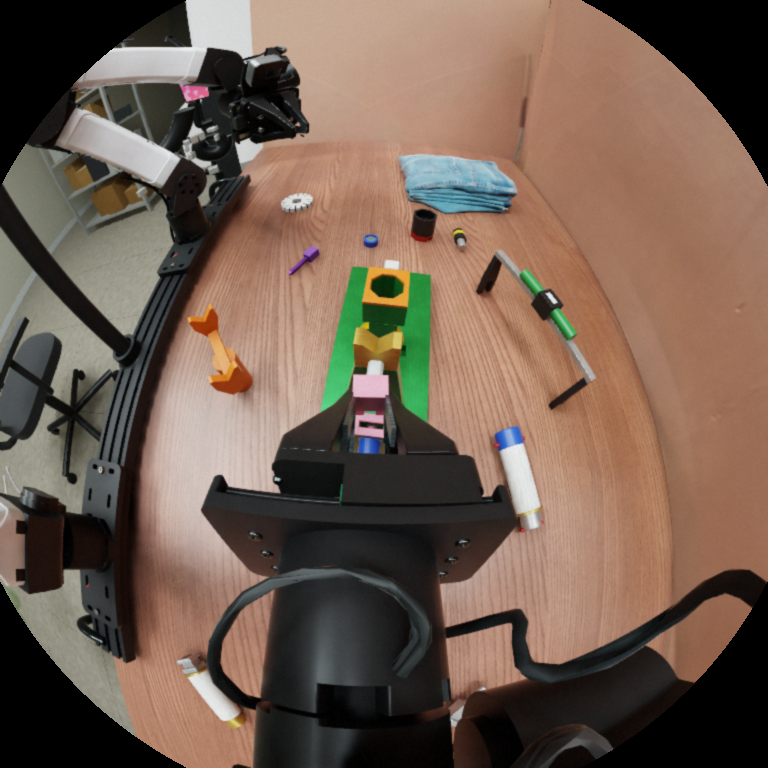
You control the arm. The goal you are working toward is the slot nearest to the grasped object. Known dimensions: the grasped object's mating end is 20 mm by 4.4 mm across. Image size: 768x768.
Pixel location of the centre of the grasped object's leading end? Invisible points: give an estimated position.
(369, 413)

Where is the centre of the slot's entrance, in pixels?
(371, 425)

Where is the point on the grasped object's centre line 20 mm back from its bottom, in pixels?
(370, 402)

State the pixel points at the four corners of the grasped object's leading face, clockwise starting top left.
(355, 410), (383, 410), (383, 416), (355, 415)

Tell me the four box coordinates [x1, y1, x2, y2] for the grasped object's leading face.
[355, 410, 383, 416]

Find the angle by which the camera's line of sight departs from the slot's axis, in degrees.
18

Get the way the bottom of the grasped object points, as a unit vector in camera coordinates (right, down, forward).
[-0.06, 0.43, 0.90]

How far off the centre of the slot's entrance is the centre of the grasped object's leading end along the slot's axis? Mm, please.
Unclear from this far: roughly 36 to 63 mm. A closer look would help.

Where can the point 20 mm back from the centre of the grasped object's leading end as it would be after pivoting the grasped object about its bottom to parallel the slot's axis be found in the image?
(369, 402)

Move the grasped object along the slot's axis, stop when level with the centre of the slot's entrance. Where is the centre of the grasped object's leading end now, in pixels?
(369, 432)

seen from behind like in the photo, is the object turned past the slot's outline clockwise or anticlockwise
anticlockwise

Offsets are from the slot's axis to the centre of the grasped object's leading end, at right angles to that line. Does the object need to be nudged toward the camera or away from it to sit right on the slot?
Away from it

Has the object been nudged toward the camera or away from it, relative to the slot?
Toward it

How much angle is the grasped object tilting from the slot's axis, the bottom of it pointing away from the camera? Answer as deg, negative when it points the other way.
0

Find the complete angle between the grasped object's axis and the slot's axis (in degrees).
0
